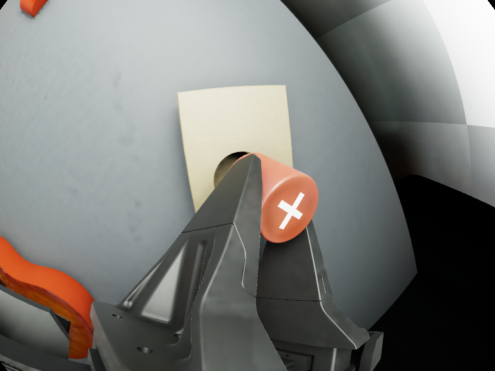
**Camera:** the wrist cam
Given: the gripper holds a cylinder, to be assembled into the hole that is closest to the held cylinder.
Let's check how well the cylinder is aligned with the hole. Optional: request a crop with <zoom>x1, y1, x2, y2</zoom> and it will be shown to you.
<zoom>180, 120, 320, 260</zoom>
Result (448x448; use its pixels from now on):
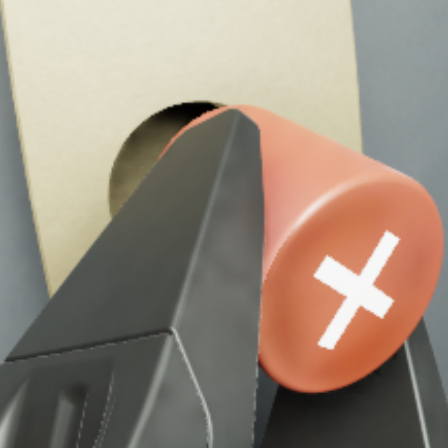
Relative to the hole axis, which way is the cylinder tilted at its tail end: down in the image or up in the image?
down
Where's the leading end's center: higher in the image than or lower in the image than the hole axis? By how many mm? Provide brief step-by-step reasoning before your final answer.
Leading end at (228, 195), hole at (200, 193)
Gap along the axis ≈ 10.6 mm
Pushed straight in, it lands at (209, 182)
Its miss has a component of 10.4 px up in the image
Scale that way ≈ 5.85 px/mm
Offset = 10.4 / 5.85 = 1.8 mm
Answer: 1.8 mm higher
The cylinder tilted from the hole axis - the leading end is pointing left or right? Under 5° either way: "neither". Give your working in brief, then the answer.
Leading end at (228, 195)
30 mm back along its center line: (353, 282)
If it were straight, that would be at (310, 252)
The difference has a component of 49.4 px right
At about 7.86 px/mm, that's 49.4 / 7.86 = 6.3 mm
Its tail end leans asin(6.3 / 30) = 12° that way, so its leading end points left
Answer: left
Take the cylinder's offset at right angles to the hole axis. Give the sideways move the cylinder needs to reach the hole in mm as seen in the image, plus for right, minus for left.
-1.6 mm
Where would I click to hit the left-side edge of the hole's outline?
(107, 199)
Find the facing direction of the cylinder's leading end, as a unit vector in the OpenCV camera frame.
[-0.48, -0.36, 0.80]
